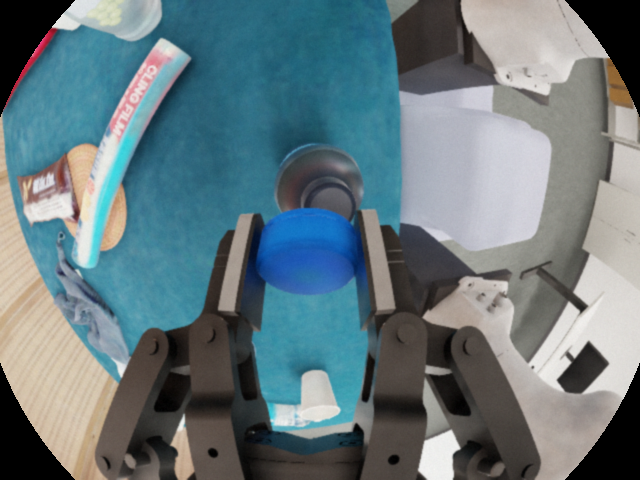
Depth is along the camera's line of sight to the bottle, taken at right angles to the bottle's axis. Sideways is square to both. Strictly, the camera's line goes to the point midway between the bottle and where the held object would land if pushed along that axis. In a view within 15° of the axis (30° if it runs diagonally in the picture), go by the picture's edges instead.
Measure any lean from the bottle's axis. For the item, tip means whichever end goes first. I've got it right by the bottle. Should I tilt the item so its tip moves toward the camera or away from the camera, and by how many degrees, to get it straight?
Tip away from the camera, 22°

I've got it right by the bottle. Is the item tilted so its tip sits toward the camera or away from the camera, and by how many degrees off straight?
Tip toward the camera, 22°

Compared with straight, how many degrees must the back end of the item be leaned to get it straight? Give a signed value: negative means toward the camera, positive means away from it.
-22°

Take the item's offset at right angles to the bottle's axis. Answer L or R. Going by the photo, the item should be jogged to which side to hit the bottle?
R

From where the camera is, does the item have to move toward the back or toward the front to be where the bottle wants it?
back

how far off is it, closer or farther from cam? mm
closer, 5.6 mm

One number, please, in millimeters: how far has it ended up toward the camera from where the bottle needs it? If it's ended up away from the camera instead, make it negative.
+5.6 mm

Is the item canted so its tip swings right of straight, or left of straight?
Right
